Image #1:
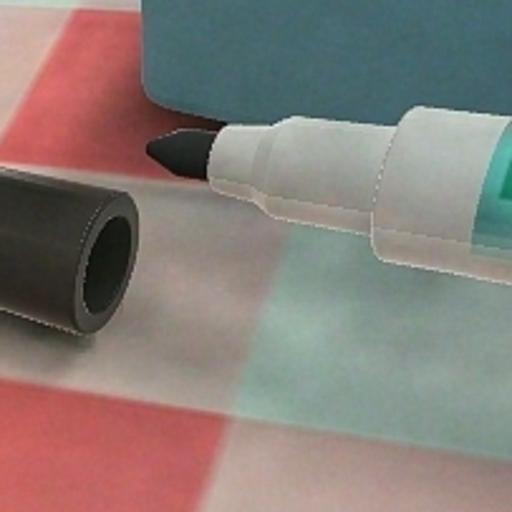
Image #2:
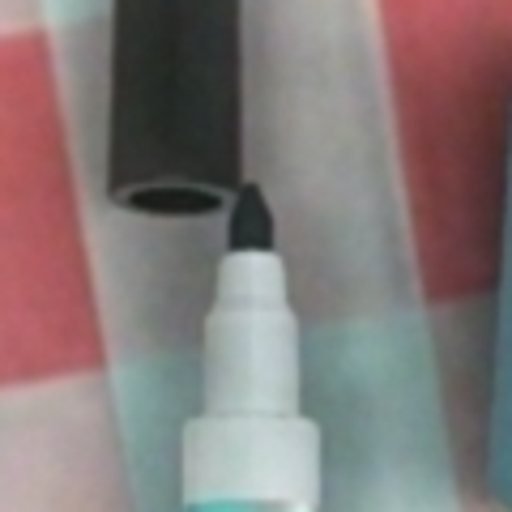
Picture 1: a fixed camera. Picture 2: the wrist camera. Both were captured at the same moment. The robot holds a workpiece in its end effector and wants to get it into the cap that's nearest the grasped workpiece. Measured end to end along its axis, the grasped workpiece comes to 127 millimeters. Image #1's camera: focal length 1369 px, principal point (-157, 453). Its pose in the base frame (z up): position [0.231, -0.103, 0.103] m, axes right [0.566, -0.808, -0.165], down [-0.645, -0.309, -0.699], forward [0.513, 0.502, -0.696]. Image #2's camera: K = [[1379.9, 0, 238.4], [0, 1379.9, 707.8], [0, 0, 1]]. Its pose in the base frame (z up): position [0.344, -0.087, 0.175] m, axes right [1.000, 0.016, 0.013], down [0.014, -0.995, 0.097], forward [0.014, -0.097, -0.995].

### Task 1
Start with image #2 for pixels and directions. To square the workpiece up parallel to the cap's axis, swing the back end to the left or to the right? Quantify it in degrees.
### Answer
1° left

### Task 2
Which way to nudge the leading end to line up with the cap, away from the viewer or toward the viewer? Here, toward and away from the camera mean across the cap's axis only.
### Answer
Away

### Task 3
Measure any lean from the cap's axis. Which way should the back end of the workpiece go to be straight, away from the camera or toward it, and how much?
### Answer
Away from the camera, 4 degrees.
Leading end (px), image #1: (147, 147)
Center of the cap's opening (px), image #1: (107, 265)
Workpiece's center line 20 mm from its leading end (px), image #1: (332, 174)
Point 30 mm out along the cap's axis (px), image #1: (382, 338)
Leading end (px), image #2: (251, 183)
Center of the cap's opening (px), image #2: (175, 200)
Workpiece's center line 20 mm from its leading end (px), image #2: (251, 366)
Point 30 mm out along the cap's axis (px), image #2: (172, 460)
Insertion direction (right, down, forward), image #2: [0.02, -0.99, -0.10]
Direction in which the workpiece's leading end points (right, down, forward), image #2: [0.00, -1.00, -0.04]
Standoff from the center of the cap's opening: 1 mm
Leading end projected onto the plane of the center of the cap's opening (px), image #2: (251, 178)
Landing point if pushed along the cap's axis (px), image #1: (142, 146)
